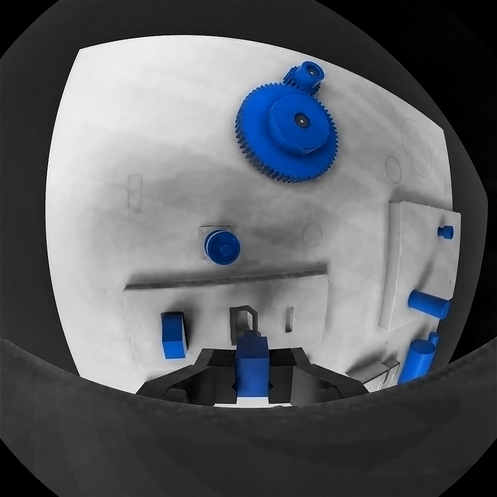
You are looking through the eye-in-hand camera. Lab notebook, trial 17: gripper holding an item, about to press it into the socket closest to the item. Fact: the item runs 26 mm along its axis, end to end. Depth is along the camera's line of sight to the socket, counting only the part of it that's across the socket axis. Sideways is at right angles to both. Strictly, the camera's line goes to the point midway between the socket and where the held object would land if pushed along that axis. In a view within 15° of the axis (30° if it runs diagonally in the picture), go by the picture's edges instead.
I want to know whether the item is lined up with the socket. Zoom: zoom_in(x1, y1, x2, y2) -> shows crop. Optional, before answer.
zoom_in(220, 280, 340, 400)
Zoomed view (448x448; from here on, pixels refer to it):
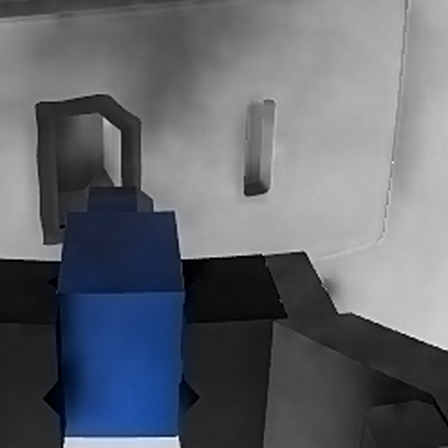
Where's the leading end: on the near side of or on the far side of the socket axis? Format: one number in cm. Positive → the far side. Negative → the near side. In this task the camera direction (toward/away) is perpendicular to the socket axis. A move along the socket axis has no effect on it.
0.23
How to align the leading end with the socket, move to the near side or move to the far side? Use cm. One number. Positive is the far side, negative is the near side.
-0.23
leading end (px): (121, 240)
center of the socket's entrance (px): (90, 171)
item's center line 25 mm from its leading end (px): (121, 365)
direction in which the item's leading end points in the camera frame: [0.02, -0.13, 0.99]
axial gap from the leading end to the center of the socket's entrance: 1.58 cm
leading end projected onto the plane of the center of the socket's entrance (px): (91, 186)
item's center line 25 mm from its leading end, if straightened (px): (188, 357)
